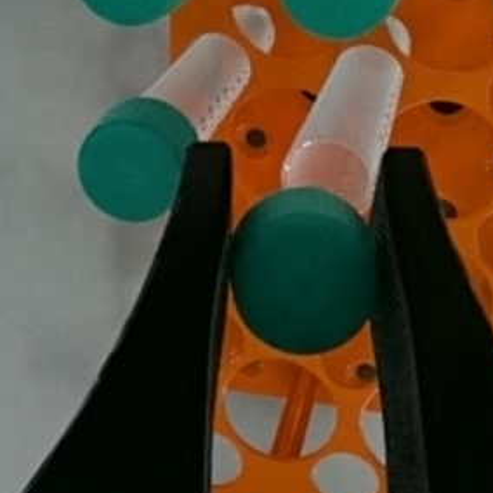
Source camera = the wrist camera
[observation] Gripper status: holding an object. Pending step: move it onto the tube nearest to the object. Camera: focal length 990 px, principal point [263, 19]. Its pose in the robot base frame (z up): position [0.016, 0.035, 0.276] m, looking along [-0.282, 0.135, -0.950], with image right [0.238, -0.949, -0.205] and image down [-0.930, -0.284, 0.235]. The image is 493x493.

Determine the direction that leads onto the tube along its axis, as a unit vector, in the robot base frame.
[0.00, 0.00, -1.00]
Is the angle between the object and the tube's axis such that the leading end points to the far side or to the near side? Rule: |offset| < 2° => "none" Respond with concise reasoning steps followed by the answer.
Leading end at [302, 258]
10 mm back along its center line: [304, 282]
If it were straight, that would be at [289, 293]
The difference has a component of 14.2 px to the near side
At about 6.57 px/mm, that's 14.2 / 6.57 = 2.2 mm
Its rear end leans asin(2.2 / 10) = 13° that way, so its leading end points to the far side
Answer: far side
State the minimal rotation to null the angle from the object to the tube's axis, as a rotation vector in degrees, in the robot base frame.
[-9, -12, 0]
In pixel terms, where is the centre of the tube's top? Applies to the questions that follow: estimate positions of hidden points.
[328, 181]
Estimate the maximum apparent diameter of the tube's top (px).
96
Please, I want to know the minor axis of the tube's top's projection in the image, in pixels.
87
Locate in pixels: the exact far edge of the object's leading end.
[279, 327]
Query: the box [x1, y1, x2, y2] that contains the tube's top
[281, 136, 375, 225]
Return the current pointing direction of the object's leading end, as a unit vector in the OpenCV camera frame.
[0.01, -0.08, 1.00]
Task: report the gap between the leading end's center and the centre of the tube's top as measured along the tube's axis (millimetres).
28.4
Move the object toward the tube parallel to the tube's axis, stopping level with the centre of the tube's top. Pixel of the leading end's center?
[330, 181]
